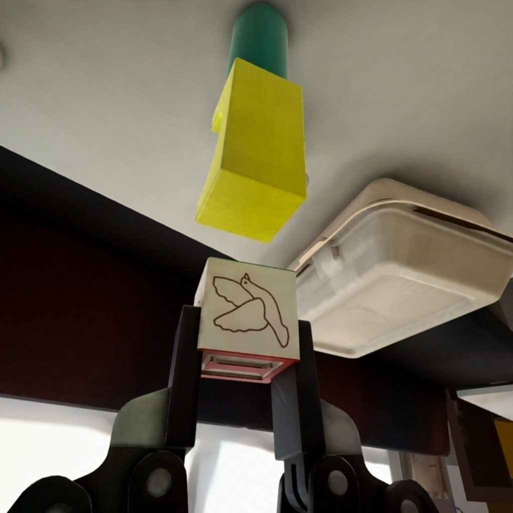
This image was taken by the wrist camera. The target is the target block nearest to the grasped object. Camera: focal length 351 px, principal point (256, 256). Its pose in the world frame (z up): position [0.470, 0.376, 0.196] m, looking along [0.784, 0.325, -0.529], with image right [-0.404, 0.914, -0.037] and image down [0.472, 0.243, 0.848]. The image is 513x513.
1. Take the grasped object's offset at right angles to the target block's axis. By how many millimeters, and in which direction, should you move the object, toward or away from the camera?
20 mm toward the camera
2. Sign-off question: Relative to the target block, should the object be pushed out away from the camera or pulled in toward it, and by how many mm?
In toward the camera, 20 mm
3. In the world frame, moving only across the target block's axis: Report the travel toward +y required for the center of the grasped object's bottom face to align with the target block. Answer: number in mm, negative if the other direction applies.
-7
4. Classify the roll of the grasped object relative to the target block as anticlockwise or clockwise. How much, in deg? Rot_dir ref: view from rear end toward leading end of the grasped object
7 degrees anticlockwise
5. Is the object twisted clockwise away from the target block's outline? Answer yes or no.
No
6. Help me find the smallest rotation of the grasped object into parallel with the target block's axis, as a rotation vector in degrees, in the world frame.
[0, 1, 0]
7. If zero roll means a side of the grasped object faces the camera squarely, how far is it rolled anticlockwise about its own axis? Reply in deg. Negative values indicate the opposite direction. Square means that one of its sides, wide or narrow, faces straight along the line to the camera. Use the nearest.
-13
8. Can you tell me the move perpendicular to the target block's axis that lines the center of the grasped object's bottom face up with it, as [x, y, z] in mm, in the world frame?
[-18.6, -6.7, 0.0]
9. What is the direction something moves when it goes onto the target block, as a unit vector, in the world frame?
[0.00, 0.00, -1.00]
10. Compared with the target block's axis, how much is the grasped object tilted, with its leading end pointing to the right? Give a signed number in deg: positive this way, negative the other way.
-1
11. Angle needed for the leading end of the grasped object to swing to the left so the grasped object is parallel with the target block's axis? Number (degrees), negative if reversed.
-1
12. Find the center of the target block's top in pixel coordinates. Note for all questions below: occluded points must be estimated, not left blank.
(247, 211)
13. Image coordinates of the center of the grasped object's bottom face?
(242, 284)
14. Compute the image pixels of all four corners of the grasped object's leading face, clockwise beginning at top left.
(208, 255), (297, 271), (268, 306), (194, 295)
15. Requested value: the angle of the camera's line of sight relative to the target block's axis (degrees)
51
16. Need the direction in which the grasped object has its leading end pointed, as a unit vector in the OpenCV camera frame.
[0.02, -0.84, 0.54]
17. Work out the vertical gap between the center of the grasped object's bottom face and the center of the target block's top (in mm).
17
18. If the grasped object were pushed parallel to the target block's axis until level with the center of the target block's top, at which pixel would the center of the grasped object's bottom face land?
(245, 244)
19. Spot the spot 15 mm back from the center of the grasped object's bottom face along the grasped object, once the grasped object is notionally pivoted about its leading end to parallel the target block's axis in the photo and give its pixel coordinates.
(239, 324)
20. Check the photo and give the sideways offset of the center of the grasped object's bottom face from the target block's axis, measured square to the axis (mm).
20
